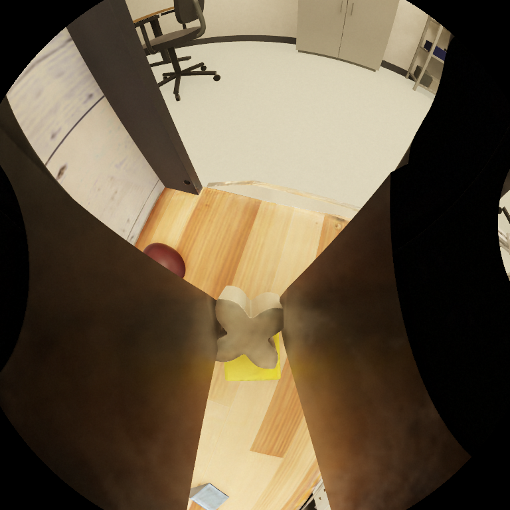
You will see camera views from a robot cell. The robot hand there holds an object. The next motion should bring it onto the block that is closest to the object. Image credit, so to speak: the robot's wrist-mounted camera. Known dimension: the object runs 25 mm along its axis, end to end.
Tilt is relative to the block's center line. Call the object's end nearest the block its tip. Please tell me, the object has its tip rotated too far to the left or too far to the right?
Too far to the left.

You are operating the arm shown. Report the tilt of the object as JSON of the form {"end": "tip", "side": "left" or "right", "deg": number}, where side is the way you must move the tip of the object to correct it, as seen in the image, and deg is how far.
{"end": "tip", "side": "right", "deg": 4}

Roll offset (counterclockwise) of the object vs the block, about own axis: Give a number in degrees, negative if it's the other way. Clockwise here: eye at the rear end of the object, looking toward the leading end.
-13

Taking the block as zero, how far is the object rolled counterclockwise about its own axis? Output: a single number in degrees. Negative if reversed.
-13

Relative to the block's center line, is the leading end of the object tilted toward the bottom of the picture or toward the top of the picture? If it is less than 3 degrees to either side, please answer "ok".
up

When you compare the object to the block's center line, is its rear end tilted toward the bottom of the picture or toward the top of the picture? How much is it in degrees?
19 degrees down

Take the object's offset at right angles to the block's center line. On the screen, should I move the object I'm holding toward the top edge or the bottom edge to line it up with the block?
bottom

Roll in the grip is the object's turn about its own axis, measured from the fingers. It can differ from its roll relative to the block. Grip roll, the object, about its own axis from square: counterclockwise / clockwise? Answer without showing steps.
clockwise

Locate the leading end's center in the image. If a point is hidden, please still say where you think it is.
(247, 314)

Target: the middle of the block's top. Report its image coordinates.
(251, 354)

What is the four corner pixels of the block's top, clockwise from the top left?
(221, 326), (277, 324), (280, 379), (224, 381)

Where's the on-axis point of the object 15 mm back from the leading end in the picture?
(247, 326)

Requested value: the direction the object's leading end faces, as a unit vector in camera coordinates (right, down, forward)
[-0.03, -0.02, 1.00]

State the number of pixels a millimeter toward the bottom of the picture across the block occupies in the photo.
1.9

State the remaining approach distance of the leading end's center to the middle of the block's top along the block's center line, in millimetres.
Hard to tell when looking along the axis: roughly 0 to 12 mm. A side view would help.

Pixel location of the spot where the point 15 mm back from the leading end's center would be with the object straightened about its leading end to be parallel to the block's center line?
(244, 314)

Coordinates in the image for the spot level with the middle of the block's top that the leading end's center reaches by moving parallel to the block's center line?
(249, 314)
